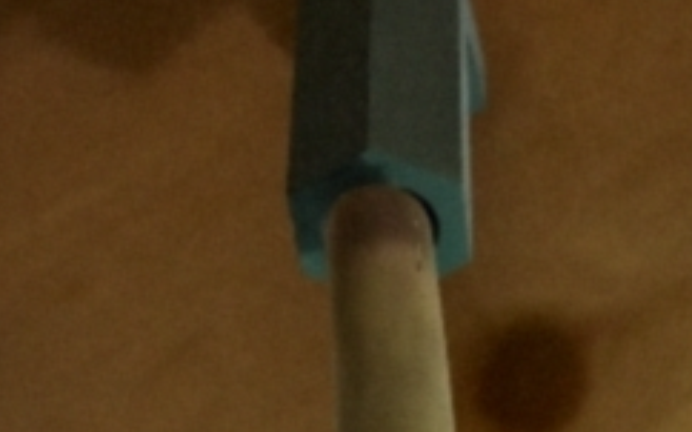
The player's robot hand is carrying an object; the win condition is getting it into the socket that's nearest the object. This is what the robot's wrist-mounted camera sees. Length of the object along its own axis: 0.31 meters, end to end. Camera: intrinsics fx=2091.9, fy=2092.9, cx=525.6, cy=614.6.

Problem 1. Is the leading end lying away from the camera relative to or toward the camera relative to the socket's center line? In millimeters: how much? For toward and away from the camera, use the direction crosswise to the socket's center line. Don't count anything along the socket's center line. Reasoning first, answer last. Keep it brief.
Leading end at (376, 214), socket at (380, 229)
Gap along the axis ≈ 5.4 mm
Pushed straight in, it lands at (377, 183)
Its miss has a component of 46.2 px toward the camera
Scale that way ≈ 7.0 px/mm
Offset = 46.2 / 7.0 = 6.6 mm
So: 6.6 mm toward

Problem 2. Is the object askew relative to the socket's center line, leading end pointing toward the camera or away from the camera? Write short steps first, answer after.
Leading end at (376, 214)
20 mm back along its center line: (385, 331)
If it were straight, that would be at (374, 338)
The difference has a component of 7.5 px toward the camera
At about 7.17 px/mm, that's 7.5 / 7.17 = 1.0 mm
Its back end leans asin(1.0 / 20) = 3° that way, so its leading end points away from the camera
So: away

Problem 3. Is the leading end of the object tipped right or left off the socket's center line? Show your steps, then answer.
Leading end at (376, 214)
20 mm back along its center line: (385, 331)
If it were straight, that would be at (374, 338)
The difference has a component of 11.5 px right
At about 9.66 px/mm, that's 11.5 / 9.66 = 1.2 mm
Its back end leans asin(1.2 / 20) = 3° that way, so its leading end points left
So: left

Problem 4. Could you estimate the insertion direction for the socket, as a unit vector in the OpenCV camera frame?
[-0.03, -0.77, 0.64]

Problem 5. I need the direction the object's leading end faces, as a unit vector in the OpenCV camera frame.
[-0.10, -0.73, 0.67]

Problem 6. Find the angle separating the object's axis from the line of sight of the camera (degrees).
36

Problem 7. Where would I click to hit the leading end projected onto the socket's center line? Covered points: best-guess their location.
(379, 261)

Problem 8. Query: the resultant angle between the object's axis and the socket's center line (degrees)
5
